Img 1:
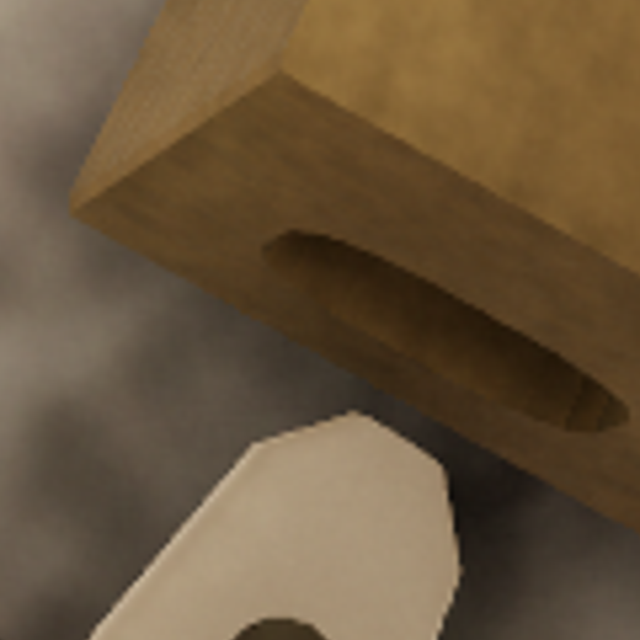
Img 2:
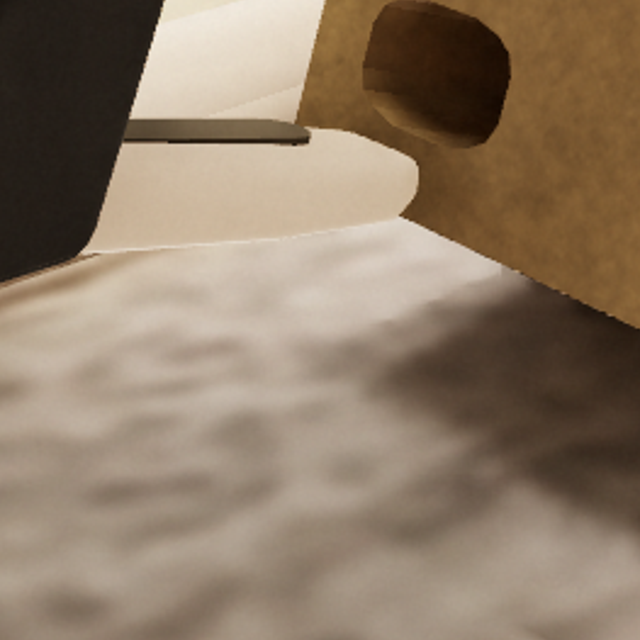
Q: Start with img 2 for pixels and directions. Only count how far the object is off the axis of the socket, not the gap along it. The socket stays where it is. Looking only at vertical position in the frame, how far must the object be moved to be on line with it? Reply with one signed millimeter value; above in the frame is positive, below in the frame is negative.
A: +7 mm

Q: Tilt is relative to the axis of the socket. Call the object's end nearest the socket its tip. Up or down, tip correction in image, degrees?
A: Down 7°

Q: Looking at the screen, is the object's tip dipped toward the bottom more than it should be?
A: No

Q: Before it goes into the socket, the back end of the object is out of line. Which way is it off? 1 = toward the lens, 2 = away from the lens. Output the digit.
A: 2
